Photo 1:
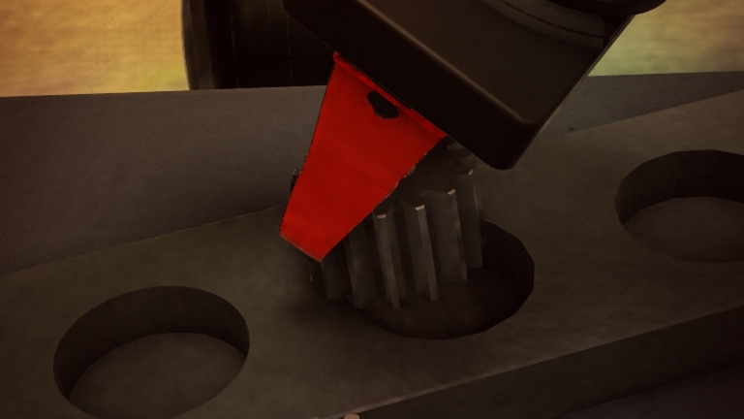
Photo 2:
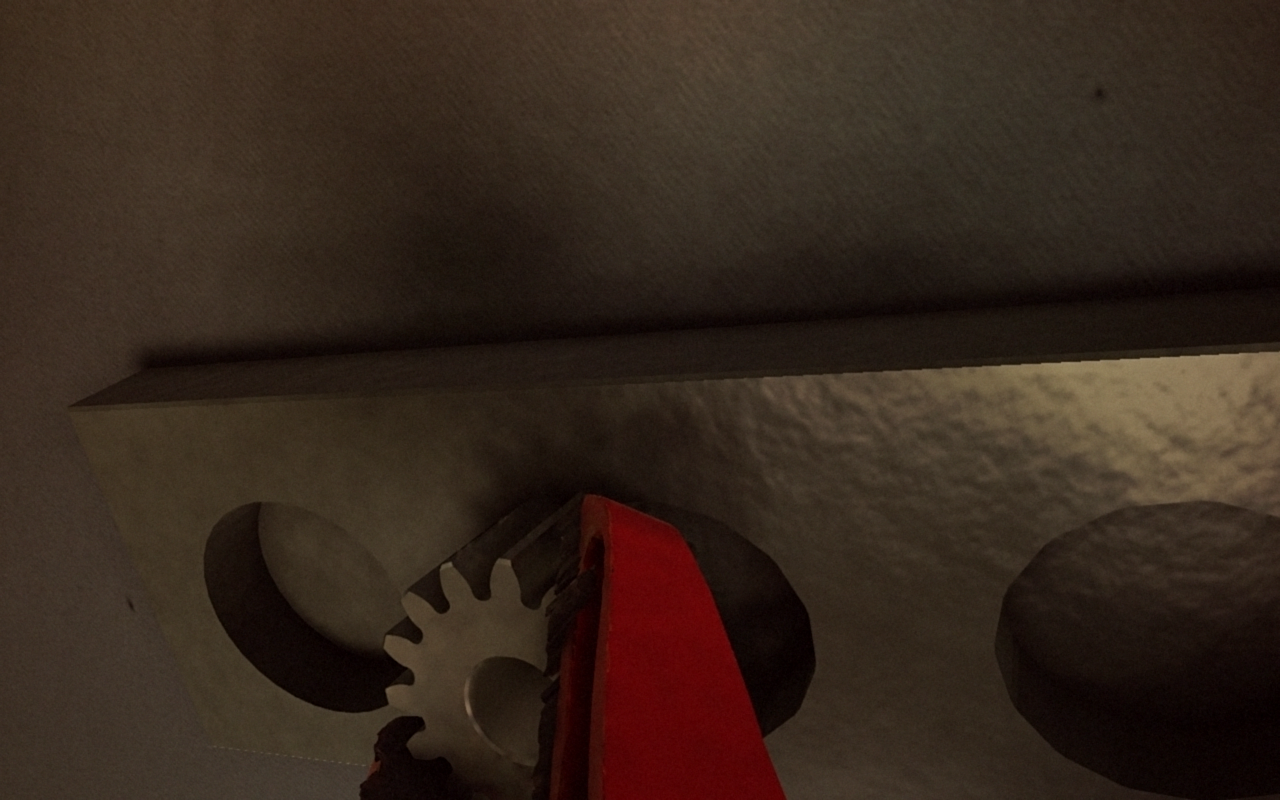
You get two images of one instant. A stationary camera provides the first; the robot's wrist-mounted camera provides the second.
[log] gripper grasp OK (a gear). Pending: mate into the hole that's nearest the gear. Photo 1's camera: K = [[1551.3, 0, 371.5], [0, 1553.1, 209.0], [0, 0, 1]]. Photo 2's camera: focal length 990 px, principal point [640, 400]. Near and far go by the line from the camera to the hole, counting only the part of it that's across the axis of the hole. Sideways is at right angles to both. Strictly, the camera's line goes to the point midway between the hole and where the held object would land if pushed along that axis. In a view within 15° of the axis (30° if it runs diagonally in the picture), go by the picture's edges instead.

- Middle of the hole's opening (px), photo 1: [439, 274]
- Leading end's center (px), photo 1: [398, 258]
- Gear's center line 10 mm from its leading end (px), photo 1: [392, 222]
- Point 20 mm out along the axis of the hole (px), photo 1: [434, 207]
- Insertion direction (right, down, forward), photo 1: [0.08, 0.79, 0.61]
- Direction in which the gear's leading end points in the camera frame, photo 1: [0.15, 0.84, 0.52]
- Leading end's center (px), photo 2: [601, 618]
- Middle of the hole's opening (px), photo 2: [667, 631]
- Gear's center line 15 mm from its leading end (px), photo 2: [554, 670]
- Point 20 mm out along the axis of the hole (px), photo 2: [620, 720]
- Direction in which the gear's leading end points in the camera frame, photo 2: [0.39, -0.28, 0.87]
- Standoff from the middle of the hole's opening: 4.1 mm
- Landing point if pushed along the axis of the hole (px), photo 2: [611, 602]
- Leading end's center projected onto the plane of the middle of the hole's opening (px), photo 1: [399, 271]

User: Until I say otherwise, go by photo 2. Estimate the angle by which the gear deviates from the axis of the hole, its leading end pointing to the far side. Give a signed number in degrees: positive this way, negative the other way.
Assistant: 5

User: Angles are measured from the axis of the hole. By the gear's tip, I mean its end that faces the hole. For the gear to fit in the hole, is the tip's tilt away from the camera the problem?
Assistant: Yes

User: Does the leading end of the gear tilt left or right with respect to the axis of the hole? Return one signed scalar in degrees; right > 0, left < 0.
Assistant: 6

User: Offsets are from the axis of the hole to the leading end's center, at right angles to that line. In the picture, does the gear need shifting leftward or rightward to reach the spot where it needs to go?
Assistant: It needs shifting rightward.

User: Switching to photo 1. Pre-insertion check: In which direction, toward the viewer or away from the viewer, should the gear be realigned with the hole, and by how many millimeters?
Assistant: Toward the viewer, 2.4 mm
